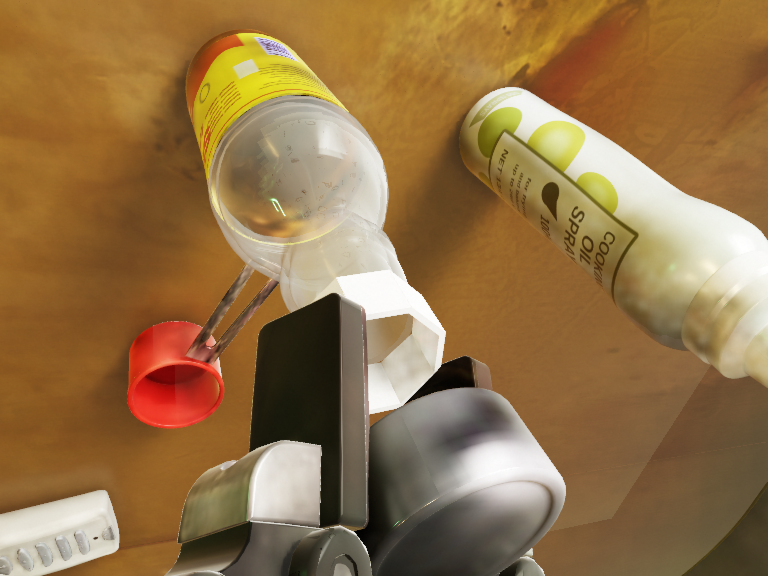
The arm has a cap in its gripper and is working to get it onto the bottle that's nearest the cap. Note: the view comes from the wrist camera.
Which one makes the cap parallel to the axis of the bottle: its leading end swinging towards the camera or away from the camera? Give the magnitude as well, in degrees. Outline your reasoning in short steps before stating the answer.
If it were straight, the cap would be seen about 56° from end-on
It's seen about 60° from end-on
Its back end leans 60 - 56 = 4° away from the camera, so its leading end points towards the camera
=> 4° away
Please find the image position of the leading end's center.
(423, 456)
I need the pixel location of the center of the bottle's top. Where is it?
(379, 365)
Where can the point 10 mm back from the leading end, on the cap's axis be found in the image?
(448, 505)
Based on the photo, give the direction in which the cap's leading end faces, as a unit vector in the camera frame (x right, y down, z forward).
[-0.36, -0.59, 0.72]
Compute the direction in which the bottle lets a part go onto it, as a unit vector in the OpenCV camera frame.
[-0.32, -0.56, 0.77]
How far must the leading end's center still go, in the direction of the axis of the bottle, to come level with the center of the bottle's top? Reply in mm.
24.3 mm
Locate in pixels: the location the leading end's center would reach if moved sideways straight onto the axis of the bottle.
(423, 457)
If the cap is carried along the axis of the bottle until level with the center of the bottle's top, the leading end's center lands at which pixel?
(380, 365)
